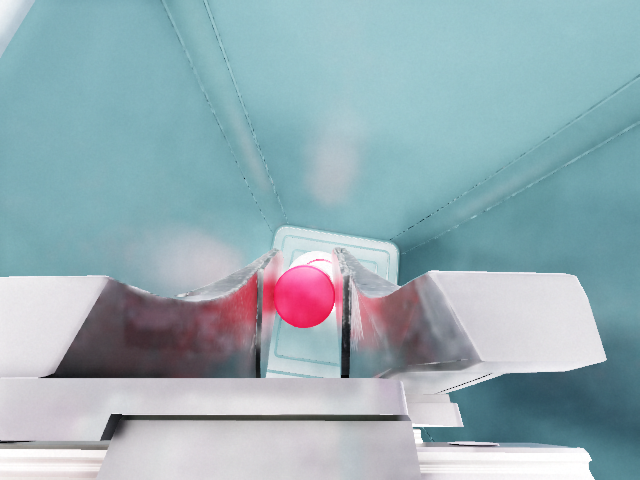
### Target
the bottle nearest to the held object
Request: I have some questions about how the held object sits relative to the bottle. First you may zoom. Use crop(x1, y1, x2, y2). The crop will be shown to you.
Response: crop(240, 240, 370, 370)
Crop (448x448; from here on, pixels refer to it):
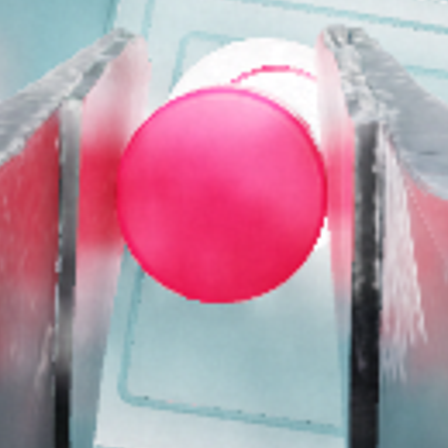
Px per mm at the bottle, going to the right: 4.9

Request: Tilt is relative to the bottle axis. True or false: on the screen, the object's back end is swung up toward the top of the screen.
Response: False
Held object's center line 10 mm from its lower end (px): [222, 192]

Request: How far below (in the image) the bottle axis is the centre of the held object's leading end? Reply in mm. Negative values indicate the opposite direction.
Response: 10.0

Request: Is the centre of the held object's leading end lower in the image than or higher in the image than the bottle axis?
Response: Lower
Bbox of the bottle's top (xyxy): [219, 72, 340, 195]
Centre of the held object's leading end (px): [228, 182]
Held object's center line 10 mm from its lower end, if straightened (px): [228, 182]
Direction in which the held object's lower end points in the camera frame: [0.03, 0.07, 1.00]
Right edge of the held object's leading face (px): [328, 183]
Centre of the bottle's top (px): [280, 132]
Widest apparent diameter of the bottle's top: 124 px
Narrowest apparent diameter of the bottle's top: 121 px

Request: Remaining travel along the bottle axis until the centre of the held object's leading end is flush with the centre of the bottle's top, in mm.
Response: Unclear when looking along the axis: roughly 31 to 49 mm. A look from the side would help.
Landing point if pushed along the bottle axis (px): [229, 183]

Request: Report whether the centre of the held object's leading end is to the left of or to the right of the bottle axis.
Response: Left

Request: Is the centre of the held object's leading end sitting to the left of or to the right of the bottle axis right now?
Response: Left
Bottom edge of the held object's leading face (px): [228, 284]
